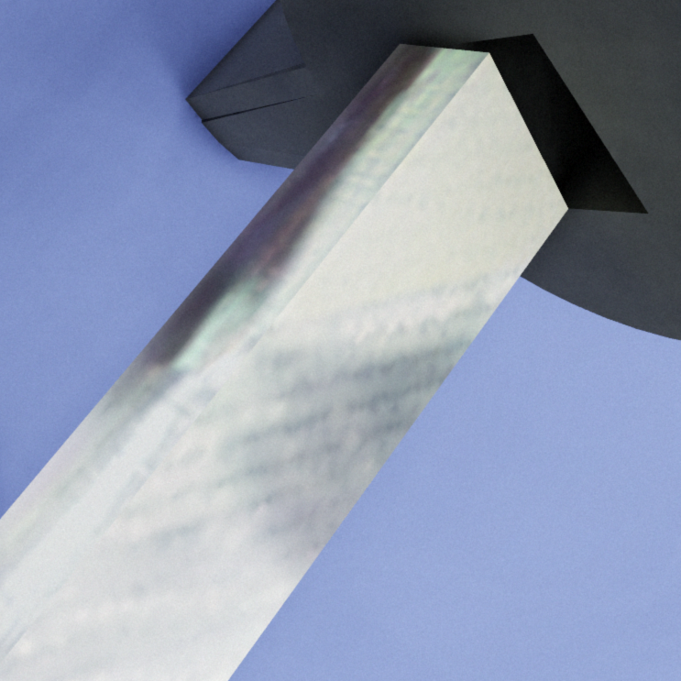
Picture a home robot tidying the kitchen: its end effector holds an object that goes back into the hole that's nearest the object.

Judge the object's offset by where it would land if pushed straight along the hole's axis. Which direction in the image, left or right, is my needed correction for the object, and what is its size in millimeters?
Right, 5 mm
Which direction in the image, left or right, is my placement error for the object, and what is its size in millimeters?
Left, 5 mm
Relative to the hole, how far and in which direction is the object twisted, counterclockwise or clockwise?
It's twisted 11° clockwise.
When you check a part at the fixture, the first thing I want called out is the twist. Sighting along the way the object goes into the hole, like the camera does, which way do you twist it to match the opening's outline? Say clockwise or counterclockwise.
counterclockwise
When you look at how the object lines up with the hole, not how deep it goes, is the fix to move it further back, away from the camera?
No
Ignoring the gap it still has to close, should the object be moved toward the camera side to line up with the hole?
Yes
